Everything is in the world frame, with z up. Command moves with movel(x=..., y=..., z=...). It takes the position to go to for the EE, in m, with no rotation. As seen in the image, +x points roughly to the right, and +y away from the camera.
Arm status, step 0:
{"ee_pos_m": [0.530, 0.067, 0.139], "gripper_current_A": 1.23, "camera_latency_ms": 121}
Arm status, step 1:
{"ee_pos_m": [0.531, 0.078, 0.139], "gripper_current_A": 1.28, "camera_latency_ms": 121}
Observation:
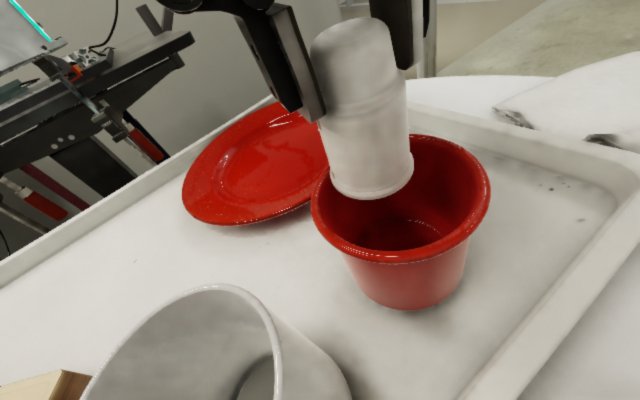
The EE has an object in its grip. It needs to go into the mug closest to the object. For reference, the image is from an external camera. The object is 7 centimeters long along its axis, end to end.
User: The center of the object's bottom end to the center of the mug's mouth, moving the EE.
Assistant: movel(x=0.539, y=0.068, z=0.134)
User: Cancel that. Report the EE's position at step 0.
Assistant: [0.530, 0.067, 0.139]
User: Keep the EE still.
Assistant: movel(x=0.531, y=0.078, z=0.139)
